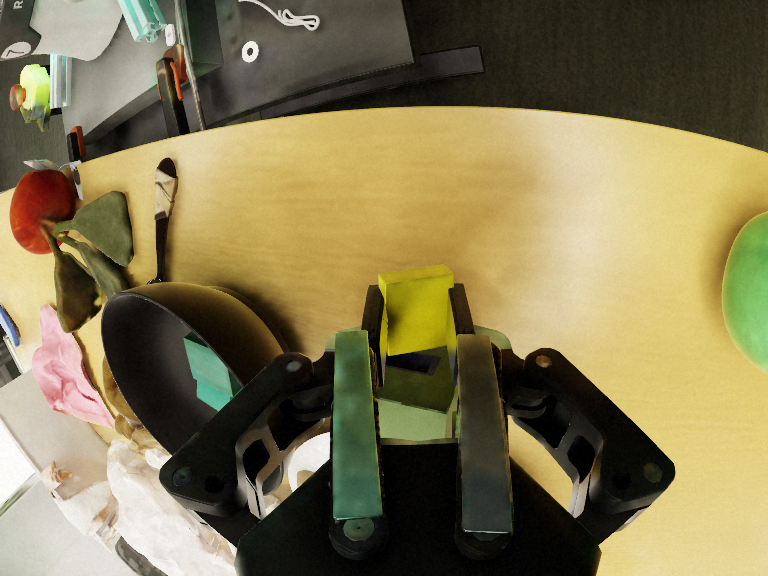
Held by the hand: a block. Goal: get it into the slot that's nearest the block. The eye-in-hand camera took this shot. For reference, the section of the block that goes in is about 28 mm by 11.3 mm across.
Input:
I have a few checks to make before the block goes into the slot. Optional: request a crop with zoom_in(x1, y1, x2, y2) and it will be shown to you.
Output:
zoom_in(330, 240, 510, 420)
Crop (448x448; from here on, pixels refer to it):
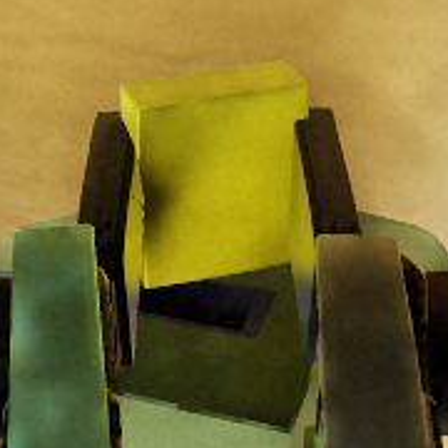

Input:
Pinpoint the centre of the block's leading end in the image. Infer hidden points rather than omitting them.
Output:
[214, 260]

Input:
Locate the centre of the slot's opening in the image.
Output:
[174, 296]

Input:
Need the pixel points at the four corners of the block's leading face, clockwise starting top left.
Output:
[128, 257], [278, 231], [301, 262], [144, 291]

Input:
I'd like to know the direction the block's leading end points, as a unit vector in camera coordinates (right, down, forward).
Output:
[0.04, 0.92, 0.40]

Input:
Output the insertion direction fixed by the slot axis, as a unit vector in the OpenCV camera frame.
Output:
[0.03, 0.91, 0.42]

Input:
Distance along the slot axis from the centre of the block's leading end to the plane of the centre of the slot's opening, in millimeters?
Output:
13 mm

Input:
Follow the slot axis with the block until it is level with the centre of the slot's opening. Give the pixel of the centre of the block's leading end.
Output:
[213, 320]

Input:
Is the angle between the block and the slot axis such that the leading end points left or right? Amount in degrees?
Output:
1 degree right

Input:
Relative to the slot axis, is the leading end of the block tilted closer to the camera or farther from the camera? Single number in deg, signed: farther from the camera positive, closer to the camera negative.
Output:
-1

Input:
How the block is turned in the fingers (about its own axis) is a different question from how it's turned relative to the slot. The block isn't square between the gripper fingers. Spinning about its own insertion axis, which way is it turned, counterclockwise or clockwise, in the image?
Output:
counterclockwise

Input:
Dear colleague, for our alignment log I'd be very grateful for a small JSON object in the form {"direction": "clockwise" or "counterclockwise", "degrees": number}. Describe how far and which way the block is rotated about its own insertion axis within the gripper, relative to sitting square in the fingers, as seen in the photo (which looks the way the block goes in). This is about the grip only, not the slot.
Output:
{"direction": "counterclockwise", "degrees": 17}

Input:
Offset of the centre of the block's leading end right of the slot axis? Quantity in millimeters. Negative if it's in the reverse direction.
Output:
7

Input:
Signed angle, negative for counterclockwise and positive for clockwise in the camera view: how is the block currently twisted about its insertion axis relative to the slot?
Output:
-36°

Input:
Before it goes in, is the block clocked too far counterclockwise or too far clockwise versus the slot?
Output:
counterclockwise

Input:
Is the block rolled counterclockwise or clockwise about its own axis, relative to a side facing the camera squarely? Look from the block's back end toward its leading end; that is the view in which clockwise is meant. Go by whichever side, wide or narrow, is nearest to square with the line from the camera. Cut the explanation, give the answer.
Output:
Counterclockwise

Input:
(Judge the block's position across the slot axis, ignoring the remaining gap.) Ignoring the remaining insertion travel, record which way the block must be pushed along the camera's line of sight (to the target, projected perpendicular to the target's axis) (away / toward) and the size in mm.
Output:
Away, 7 mm
